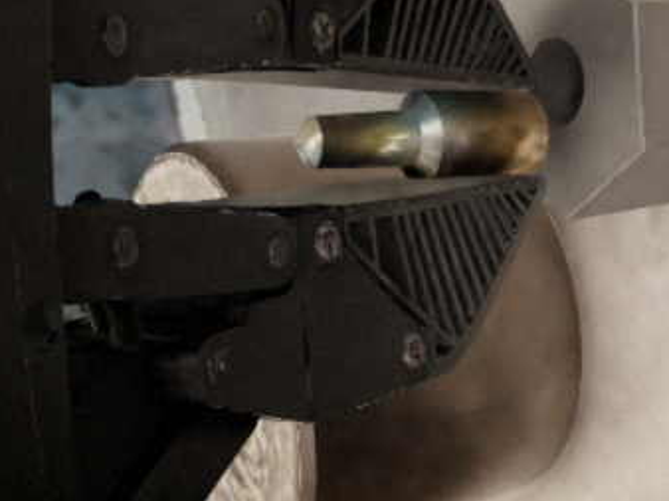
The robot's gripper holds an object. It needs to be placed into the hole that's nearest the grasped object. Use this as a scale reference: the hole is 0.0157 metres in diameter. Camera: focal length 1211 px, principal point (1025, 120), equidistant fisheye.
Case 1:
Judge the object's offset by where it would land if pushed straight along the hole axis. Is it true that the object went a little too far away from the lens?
Yes

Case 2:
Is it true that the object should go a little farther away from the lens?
No

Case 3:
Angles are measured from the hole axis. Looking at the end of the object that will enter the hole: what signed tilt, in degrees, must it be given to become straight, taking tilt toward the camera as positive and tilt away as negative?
-1.7°

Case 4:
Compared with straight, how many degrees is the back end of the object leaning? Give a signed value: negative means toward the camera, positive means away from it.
+1.7°

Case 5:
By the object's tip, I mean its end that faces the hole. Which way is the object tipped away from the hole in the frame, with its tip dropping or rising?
dropping

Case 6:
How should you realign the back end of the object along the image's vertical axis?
Tilt it down

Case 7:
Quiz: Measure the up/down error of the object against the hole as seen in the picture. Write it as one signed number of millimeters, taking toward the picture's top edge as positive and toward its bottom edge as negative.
-8.2 mm

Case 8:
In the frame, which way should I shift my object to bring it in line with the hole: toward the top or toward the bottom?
top
